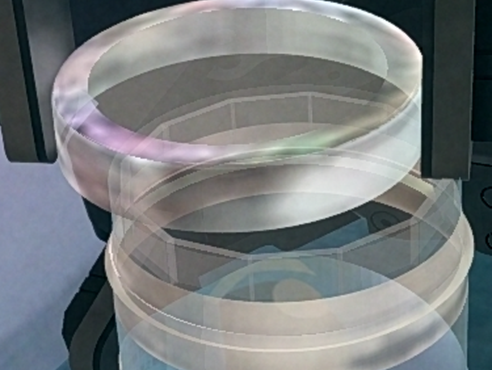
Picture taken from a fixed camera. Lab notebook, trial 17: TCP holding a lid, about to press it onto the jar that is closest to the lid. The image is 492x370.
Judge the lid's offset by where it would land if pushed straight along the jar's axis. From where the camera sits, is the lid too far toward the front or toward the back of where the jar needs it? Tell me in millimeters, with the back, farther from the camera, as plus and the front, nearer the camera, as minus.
+9.2 mm
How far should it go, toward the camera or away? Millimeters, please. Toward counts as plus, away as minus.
+9.2 mm
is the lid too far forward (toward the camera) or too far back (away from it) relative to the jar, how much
too far back, 9.2 mm
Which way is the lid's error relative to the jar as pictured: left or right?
Left
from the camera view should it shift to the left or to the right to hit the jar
to the right
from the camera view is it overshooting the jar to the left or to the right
to the left
